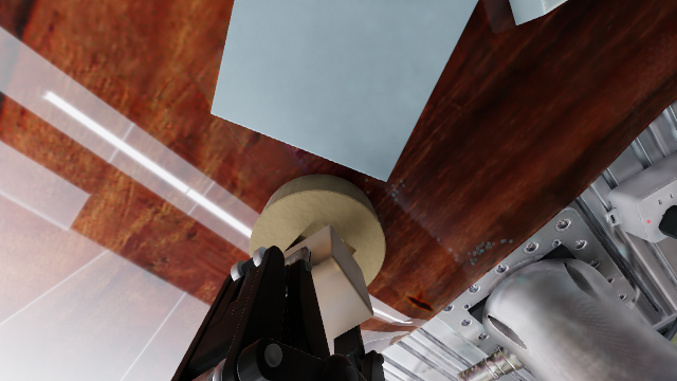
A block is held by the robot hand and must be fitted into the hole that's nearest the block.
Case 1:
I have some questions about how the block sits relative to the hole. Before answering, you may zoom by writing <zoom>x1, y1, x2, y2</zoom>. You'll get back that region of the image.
<zoom>220, 190, 410, 380</zoom>
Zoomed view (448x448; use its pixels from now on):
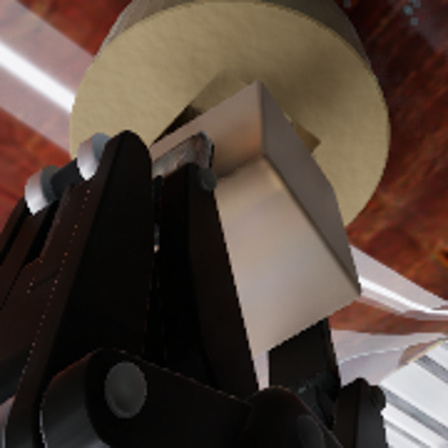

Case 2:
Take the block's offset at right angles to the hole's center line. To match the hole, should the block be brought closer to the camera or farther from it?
Farther

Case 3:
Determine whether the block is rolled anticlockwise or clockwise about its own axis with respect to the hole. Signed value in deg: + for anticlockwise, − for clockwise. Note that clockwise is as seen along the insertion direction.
-17

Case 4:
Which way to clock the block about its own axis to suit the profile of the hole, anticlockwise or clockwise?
anticlockwise

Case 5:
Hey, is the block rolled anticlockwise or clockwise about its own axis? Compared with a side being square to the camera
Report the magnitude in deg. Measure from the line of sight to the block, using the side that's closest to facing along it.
34 degrees anticlockwise

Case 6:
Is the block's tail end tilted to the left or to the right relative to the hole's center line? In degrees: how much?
0 degrees

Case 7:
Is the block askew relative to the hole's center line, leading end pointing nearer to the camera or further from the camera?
further

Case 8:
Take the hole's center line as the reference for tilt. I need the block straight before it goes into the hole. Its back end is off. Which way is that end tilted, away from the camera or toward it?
Toward the camera.
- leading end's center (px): [238, 171]
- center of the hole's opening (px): [231, 148]
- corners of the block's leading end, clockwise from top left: [137, 152], [260, 77], [334, 188], [217, 258]
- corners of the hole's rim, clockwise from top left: [223, 67], [322, 141], [239, 220], [140, 155]
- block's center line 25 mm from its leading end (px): [237, 208]
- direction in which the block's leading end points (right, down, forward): [-0.06, -0.22, 0.97]
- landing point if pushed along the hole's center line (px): [239, 131]
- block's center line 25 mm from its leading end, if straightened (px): [236, 217]
